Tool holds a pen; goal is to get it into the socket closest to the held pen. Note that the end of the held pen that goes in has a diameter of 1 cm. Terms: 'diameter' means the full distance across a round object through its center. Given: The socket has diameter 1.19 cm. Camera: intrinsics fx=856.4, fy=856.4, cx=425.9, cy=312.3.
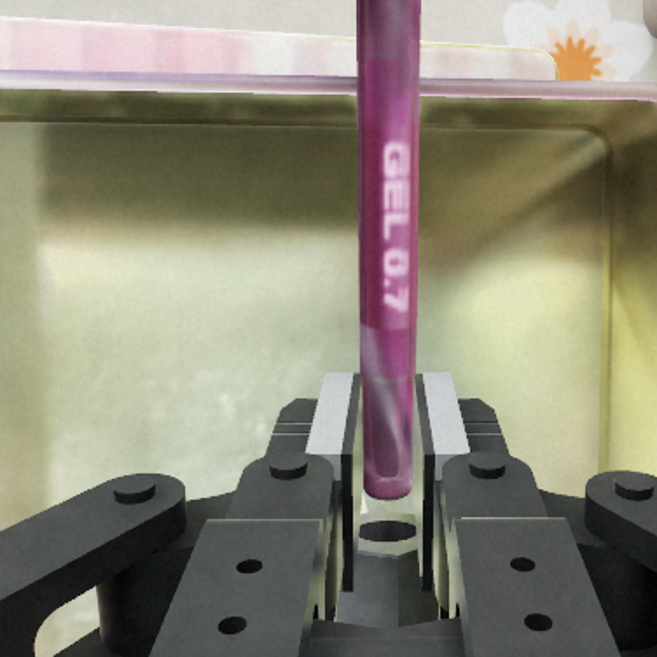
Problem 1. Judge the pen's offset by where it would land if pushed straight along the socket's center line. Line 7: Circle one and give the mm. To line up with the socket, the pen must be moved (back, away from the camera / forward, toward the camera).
Forward, toward the camera, 1.9 mm
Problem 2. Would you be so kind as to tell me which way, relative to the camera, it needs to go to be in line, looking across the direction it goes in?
Toward the camera
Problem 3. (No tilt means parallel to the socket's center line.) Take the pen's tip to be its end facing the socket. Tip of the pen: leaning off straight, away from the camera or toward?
Away
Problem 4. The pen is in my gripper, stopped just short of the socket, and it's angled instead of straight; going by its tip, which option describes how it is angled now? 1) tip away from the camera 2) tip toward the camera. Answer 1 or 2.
1
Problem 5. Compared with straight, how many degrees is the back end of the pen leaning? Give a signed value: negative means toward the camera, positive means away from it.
-14°
